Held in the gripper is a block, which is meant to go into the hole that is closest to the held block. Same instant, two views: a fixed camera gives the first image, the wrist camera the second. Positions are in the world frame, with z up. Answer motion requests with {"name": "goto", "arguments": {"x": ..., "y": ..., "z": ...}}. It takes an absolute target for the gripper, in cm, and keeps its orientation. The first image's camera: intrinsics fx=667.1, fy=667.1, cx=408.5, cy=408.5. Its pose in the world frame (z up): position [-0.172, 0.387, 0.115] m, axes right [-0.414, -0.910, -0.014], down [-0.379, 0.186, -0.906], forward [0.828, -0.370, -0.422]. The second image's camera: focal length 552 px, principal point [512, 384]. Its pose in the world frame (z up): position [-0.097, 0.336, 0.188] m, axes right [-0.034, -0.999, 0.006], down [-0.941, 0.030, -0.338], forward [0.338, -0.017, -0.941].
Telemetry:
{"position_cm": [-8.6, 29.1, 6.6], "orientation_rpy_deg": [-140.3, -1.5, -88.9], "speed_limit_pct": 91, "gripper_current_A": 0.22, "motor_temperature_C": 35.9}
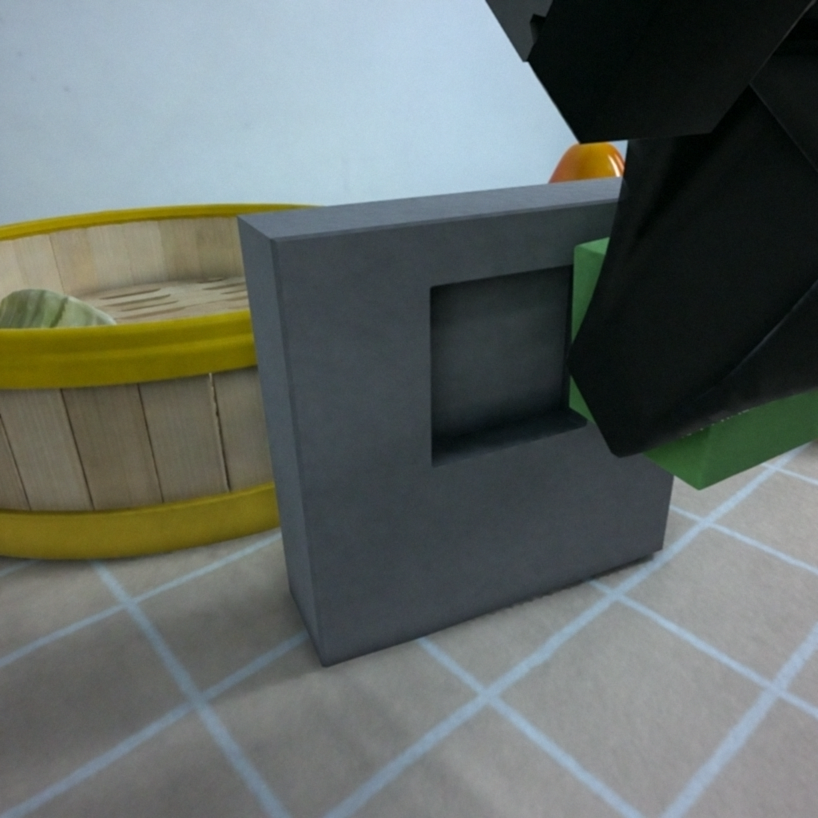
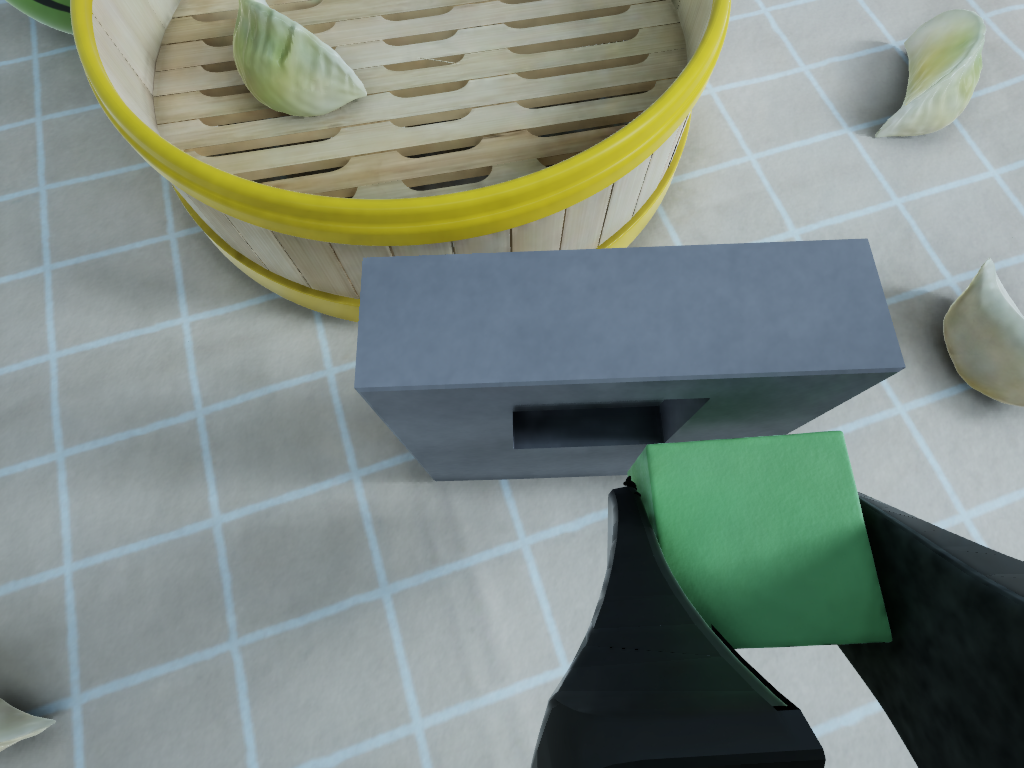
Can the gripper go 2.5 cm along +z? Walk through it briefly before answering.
Now at [-8.6, 29.1, 6.6]
Move by [0.0, 0.0, 2.5]
x: -8.6 + 0.0 = -8.6
y: 29.1 + 0.0 = 29.1
z: 6.6 + 2.5 = 9.1
So: {"name": "goto", "arguments": {"x": -8.6, "y": 29.1, "z": 9.1}}
